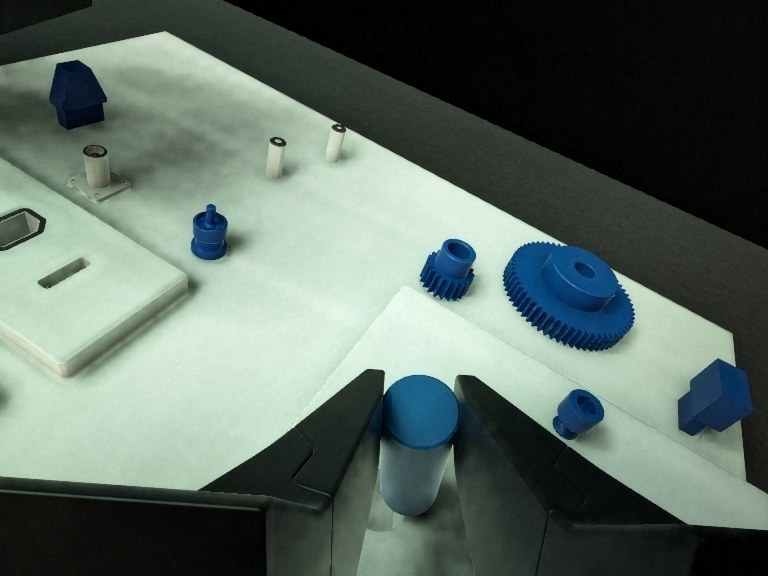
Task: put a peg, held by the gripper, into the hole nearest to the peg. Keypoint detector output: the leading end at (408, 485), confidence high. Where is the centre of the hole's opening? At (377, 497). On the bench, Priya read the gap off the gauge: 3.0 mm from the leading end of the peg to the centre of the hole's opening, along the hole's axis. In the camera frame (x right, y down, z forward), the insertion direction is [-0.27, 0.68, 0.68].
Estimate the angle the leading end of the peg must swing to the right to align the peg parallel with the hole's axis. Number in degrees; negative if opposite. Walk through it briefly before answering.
Leading end at (408, 485)
30 mm back along its center line: (415, 445)
If it were straight, that would be at (448, 431)
The difference has a component of 32.9 px to the left
At about 4.16 px/mm, that's 32.9 / 4.16 = 7.9 mm
Its top leans asin(7.9 / 30) = 15° that way, so its leading end points to the right
So: -15

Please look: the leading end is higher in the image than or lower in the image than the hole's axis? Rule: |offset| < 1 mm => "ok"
higher

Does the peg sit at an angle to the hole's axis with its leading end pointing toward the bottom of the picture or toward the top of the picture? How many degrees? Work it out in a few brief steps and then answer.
Leading end at (408, 485)
30 mm back along its center line: (415, 445)
If it were straight, that would be at (448, 431)
The difference has a component of 15.3 px toward the bottom of the picture
At about 4.02 px/mm, that's 15.3 / 4.02 = 3.8 mm
Its top leans asin(3.8 / 30) = 7° that way, so its leading end points toward the top of the picture
So: up, 7°
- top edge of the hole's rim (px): (378, 467)
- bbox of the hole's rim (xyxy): [347, 467, 407, 530]
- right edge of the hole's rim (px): (407, 501)
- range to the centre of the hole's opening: 14.6 cm
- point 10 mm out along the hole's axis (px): (388, 482)
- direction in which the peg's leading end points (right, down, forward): [-0.01, 0.62, 0.79]
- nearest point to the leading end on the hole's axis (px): (380, 493)
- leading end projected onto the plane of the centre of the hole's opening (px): (405, 490)
